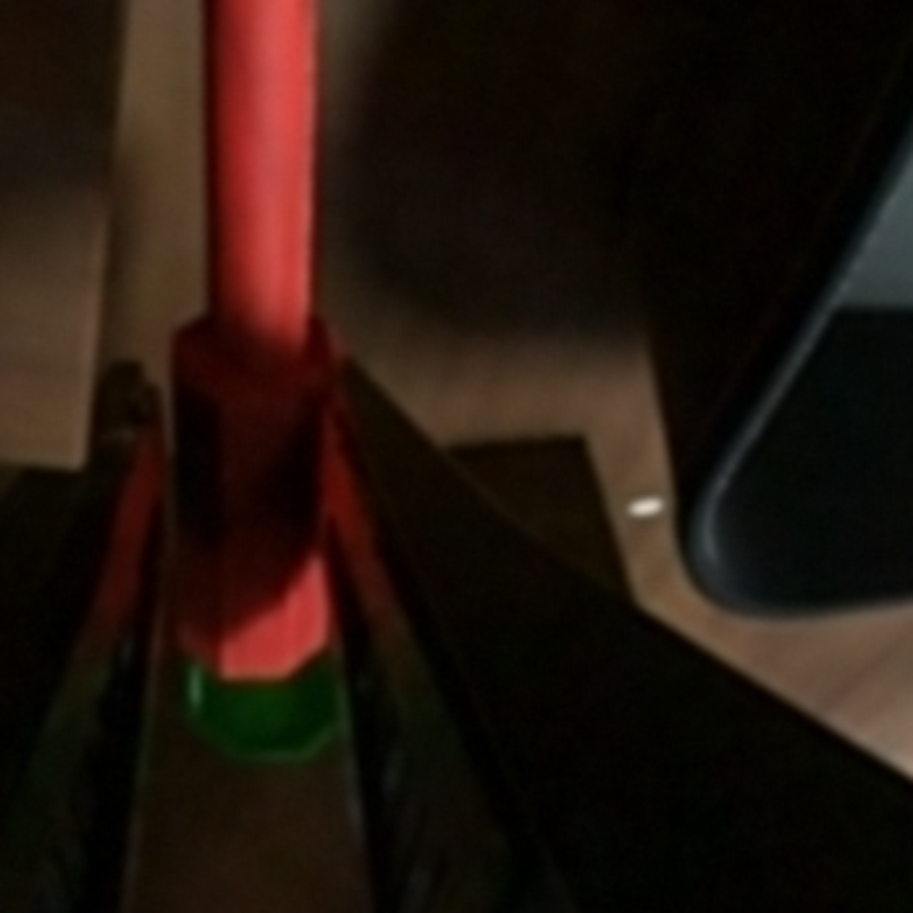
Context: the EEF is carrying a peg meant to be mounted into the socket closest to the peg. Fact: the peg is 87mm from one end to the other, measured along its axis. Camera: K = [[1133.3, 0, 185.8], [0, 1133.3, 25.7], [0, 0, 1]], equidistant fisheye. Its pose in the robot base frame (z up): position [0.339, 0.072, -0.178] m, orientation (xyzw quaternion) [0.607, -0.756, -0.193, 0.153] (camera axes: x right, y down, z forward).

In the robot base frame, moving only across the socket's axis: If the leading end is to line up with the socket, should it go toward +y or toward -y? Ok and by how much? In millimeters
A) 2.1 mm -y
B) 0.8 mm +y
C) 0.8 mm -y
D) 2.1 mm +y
A

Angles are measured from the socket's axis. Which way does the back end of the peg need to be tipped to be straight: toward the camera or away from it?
The back end needs to be tipped toward the camera.

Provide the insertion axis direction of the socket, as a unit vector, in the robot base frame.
[-0.98, 0.19, 0.00]

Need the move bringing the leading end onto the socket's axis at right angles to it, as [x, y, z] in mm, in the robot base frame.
[-0.4, -2.1, -0.1]

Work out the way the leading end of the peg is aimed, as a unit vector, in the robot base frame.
[-0.97, 0.19, 0.17]

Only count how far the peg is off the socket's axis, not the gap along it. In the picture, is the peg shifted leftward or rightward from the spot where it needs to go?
It's shifted leftward.

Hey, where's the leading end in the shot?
[251, 628]

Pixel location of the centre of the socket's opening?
[268, 687]

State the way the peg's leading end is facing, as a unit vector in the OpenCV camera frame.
[0.02, 0.95, 0.32]

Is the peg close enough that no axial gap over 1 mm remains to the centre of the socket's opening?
No

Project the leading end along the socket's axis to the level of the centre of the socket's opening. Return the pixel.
[249, 688]
